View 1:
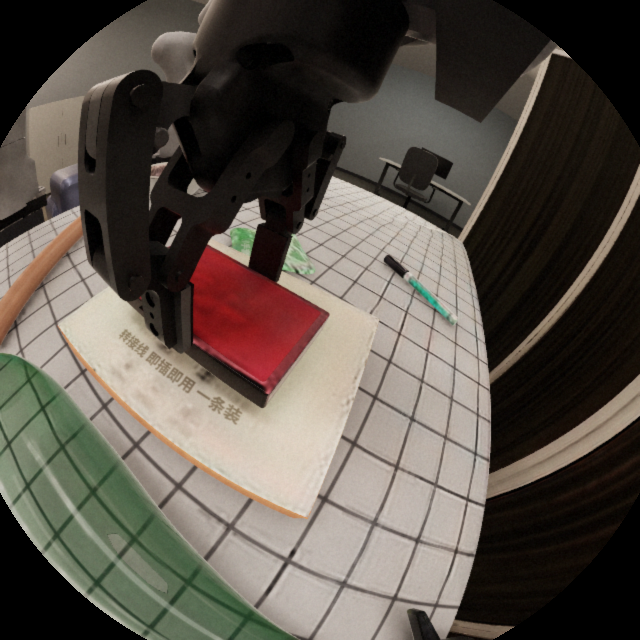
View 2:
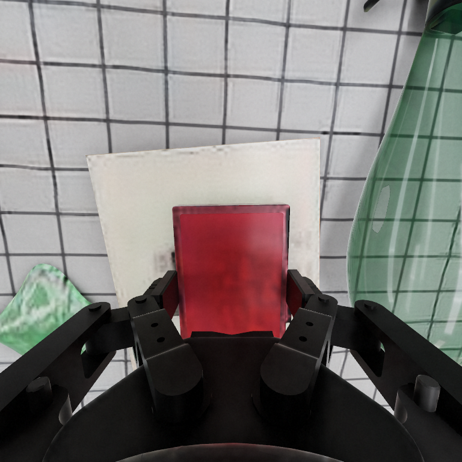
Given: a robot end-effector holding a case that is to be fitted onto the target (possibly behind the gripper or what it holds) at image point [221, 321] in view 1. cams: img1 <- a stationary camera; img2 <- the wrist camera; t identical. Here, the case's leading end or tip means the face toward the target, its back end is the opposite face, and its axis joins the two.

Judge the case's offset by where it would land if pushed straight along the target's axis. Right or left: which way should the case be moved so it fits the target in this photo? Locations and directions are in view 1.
right
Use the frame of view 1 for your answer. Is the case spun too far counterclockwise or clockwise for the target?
Clockwise
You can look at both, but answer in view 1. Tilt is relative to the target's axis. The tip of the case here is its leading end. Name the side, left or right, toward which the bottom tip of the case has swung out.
left
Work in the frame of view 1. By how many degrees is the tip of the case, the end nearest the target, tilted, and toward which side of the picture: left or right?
4° to the left
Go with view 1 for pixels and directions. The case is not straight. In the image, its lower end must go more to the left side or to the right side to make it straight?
right
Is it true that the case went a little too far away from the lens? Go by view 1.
No
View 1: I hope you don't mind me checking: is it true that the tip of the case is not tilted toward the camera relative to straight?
No
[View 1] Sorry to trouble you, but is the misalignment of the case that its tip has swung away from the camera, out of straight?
No
